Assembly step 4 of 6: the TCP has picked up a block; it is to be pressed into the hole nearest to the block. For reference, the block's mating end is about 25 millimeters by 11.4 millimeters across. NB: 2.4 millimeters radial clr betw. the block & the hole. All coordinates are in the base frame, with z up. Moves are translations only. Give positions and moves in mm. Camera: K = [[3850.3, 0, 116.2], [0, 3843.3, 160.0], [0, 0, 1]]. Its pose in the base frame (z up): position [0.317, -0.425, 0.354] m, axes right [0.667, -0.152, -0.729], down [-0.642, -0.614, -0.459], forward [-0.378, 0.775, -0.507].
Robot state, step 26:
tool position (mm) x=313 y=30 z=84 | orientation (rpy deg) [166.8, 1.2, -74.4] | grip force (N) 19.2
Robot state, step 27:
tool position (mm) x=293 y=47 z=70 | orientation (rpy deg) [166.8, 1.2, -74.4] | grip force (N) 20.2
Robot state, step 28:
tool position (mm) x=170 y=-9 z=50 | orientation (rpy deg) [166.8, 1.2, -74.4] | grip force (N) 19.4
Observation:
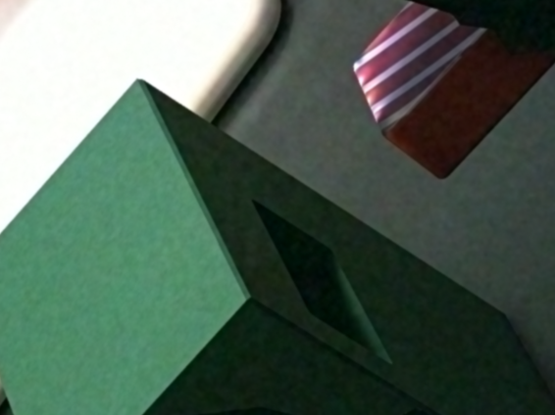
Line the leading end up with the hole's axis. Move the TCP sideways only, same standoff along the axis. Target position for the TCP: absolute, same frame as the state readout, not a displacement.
x=172 y=-20 z=49
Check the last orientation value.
[166.8, 1.2, -74.4]
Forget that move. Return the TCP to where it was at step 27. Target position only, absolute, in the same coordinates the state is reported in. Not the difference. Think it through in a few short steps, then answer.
Now at x=170 y=-9 z=50
Move by x=123 y=56 z=20
x: 170 + 123 = 293
y: -9 + 56 = 47
z: 50 + 20 = 70
So: x=293 y=47 z=70
